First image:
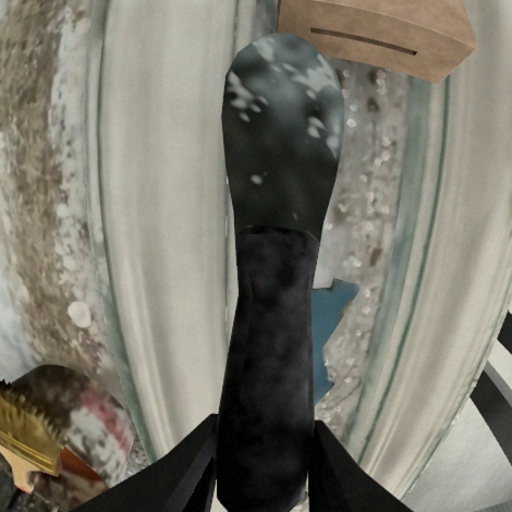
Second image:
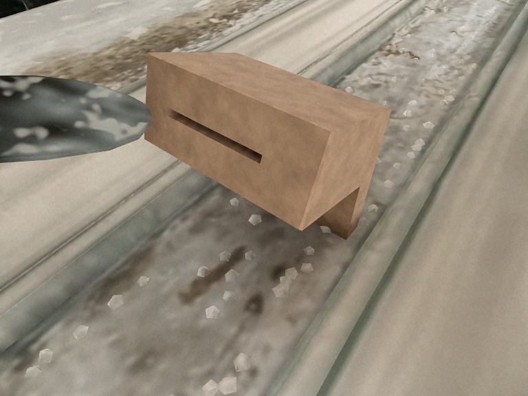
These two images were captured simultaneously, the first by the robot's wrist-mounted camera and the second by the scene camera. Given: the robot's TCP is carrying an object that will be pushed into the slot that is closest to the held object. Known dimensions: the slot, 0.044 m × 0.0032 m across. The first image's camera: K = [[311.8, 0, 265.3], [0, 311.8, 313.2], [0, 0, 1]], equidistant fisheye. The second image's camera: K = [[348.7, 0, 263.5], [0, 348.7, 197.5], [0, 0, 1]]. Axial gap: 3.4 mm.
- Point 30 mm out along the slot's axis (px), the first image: (369, 97)
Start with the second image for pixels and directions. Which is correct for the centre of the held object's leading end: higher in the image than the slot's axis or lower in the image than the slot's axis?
Higher
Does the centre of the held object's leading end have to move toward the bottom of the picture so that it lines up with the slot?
Yes
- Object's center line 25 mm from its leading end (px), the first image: (287, 79)
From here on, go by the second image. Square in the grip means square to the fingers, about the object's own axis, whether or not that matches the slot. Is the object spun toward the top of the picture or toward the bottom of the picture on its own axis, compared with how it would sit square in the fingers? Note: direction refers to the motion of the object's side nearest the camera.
Down
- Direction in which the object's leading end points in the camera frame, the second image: [0.57, -0.26, 0.78]
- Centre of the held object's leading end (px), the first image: (290, 33)
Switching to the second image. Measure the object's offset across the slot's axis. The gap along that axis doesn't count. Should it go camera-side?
Yes.
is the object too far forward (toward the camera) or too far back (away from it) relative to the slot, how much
too far back, 26 mm
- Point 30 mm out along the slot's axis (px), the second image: (135, 152)
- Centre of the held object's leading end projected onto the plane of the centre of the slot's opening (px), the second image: (153, 104)
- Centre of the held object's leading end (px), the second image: (146, 105)
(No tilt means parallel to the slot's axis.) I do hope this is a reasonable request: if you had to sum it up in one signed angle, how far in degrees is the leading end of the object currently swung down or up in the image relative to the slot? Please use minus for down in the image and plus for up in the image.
-3°
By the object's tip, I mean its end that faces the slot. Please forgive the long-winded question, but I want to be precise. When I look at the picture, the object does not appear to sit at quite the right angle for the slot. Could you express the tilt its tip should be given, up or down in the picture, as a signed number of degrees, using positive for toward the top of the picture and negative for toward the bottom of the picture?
+3°
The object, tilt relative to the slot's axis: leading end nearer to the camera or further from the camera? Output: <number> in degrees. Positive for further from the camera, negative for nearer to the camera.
1
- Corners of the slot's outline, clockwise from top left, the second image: (167, 107), (262, 155), (260, 164), (166, 115)
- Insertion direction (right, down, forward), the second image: [0.58, -0.31, 0.75]
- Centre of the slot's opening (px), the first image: (365, 40)
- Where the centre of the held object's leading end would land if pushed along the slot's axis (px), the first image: (290, 27)
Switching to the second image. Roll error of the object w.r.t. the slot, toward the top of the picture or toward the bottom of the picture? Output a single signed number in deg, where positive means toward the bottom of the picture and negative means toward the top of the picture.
11
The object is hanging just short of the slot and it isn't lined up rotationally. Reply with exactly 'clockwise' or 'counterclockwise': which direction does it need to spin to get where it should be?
counterclockwise
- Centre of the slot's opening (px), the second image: (210, 133)
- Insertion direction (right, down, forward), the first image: [0.06, -0.99, -0.15]
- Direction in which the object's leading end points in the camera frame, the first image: [0.07, -0.99, -0.09]
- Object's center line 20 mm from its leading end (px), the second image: (94, 109)
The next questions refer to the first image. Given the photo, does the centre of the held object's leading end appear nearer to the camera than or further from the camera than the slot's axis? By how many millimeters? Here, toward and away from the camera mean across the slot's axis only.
6 mm nearer
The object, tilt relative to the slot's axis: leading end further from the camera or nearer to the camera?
Further
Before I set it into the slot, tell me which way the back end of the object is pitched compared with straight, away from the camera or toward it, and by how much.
Toward the camera by 3°
